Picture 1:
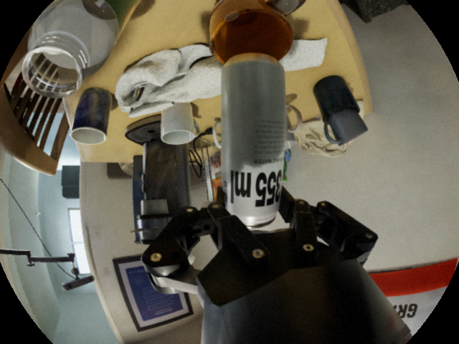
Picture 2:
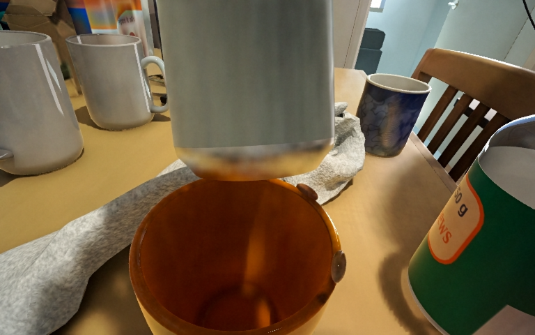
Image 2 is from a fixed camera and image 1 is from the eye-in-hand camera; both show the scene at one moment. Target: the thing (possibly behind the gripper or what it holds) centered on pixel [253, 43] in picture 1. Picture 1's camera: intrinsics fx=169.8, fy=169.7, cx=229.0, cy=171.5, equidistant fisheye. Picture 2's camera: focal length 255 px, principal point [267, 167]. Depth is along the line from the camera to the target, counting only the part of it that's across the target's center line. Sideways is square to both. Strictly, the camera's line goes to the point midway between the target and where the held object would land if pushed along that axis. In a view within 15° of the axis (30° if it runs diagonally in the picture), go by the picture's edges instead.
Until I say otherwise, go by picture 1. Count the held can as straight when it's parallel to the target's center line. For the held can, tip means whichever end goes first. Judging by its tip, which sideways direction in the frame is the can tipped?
Right
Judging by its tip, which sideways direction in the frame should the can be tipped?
Left
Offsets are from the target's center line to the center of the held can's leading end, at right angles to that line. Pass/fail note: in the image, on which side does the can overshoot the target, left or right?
Left
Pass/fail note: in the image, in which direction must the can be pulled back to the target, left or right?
Right
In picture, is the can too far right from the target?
No
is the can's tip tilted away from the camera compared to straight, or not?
no
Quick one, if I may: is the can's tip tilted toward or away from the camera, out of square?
Toward
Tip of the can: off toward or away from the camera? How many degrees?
Toward, 21°
